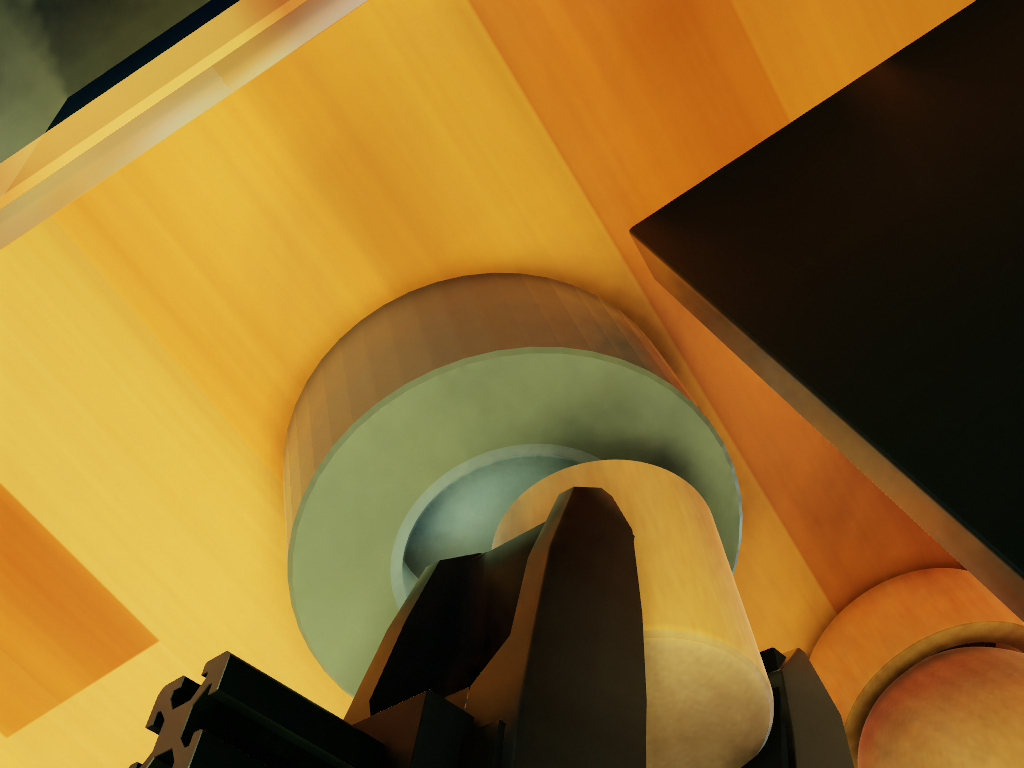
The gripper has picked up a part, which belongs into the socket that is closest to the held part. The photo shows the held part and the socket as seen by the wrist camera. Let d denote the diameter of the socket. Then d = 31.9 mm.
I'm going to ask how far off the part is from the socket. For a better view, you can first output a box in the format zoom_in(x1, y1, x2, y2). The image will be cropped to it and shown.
zoom_in(200, 158, 810, 768)
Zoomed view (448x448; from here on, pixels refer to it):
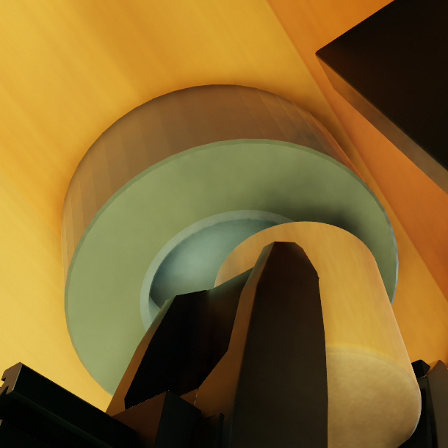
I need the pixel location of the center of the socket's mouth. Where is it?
x=237, y=296
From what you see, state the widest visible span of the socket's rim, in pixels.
178 px
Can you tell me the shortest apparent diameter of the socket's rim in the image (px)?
146 px
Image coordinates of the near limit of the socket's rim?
x=206, y=225
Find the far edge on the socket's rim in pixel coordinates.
x=264, y=360
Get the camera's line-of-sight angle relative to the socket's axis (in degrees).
36°
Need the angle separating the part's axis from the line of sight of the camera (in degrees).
41°
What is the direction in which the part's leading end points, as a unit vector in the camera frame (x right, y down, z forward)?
[-0.08, -0.53, 0.84]
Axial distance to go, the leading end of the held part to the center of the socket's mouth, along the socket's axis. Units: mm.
7.5 mm
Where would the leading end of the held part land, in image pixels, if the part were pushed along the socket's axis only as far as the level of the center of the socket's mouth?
x=286, y=266
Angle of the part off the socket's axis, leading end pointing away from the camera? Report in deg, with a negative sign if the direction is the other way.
-4
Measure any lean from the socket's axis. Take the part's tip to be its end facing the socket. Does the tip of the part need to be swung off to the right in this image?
No.
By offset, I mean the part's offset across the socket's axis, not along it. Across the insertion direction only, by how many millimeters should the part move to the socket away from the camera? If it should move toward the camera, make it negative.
+2.0 mm
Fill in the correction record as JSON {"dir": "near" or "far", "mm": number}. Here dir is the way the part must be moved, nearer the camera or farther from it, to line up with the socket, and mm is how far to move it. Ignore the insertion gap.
{"dir": "far", "mm": 2.0}
